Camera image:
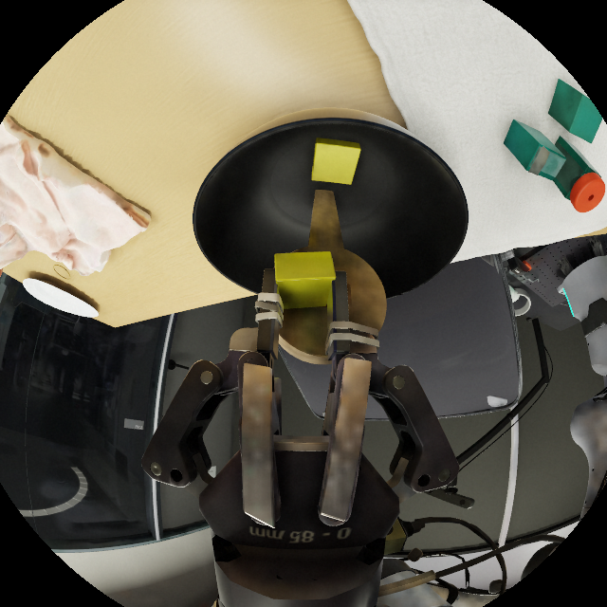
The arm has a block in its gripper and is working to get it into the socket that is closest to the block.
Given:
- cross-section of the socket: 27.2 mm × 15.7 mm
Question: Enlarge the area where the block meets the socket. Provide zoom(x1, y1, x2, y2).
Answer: zoom(190, 180, 390, 380)
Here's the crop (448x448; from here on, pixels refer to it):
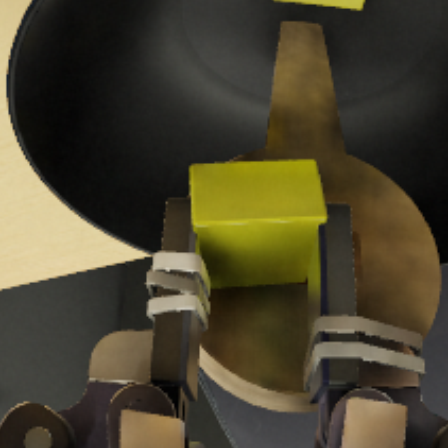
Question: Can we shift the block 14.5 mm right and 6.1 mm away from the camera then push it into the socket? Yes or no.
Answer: No. Tilt the block's back end 2.1° toward the camera, pivoting on its leading end. Turn it 7.4° clockwise, as seen from its back end. Then make that move, and push it straight in.
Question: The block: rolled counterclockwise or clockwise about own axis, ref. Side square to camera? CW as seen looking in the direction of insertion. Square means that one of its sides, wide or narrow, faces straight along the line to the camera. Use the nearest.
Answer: counterclockwise
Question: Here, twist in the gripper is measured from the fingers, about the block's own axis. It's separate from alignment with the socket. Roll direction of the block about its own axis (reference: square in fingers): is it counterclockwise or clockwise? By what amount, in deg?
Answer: counterclockwise, 7.1°
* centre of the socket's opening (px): x=309, y=256
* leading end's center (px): x=248, y=259
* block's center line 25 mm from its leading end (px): x=256, y=202
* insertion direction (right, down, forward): [-0.07, 0.40, 0.91]
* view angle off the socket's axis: 27.8°
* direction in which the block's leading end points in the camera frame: [-0.07, 0.44, 0.90]
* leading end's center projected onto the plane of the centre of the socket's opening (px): x=248, y=262
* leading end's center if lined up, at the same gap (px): x=310, y=252
